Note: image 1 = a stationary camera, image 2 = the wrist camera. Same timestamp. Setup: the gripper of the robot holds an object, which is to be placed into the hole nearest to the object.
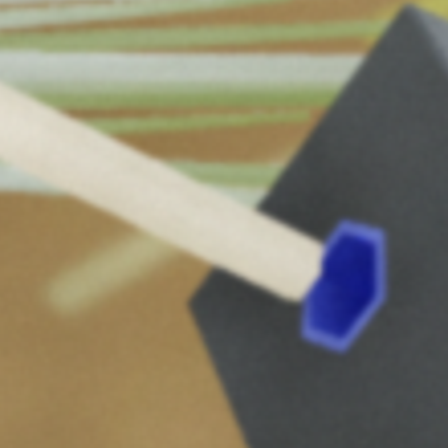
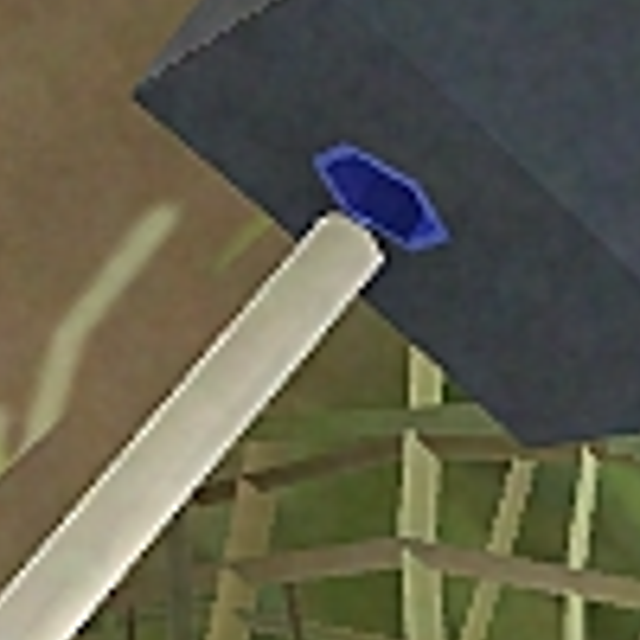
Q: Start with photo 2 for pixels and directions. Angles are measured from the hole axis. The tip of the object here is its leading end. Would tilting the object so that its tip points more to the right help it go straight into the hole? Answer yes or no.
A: no
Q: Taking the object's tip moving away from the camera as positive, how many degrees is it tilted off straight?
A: 3°
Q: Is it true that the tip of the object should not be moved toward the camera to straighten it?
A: No
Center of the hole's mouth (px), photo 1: x=343, y=285
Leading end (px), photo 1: x=302, y=270
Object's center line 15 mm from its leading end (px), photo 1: x=121, y=181
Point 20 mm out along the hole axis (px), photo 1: x=103, y=188
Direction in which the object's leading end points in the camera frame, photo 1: [0.83, 0.41, 0.38]
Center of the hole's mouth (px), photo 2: x=380, y=198
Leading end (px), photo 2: x=351, y=239
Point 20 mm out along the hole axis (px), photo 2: x=210, y=443
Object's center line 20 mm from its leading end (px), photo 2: x=160, y=467
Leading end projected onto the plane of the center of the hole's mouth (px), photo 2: x=380, y=199
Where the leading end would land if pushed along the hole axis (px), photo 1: x=342, y=286
